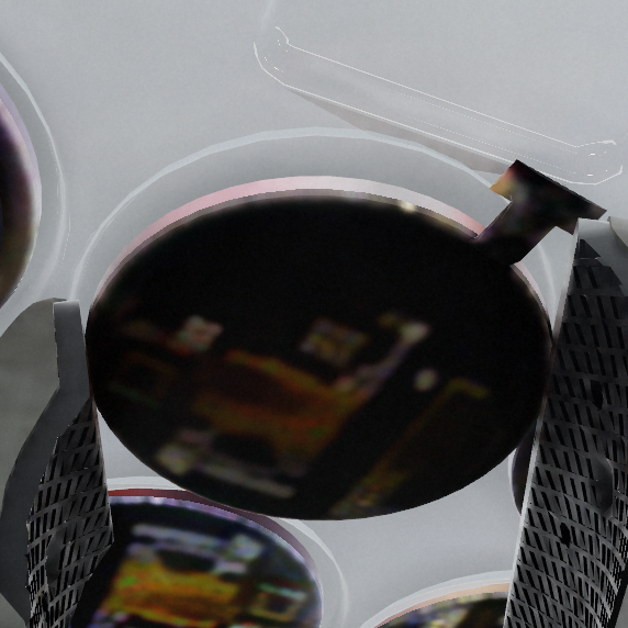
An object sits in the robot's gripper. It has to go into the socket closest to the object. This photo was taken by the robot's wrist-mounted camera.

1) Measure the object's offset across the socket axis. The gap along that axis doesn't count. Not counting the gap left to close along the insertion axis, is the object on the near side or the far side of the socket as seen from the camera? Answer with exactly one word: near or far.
far

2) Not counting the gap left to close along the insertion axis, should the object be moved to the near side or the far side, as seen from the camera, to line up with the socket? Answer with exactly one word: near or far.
near

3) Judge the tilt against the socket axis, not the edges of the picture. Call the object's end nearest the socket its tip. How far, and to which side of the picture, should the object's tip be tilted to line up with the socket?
3° to the left
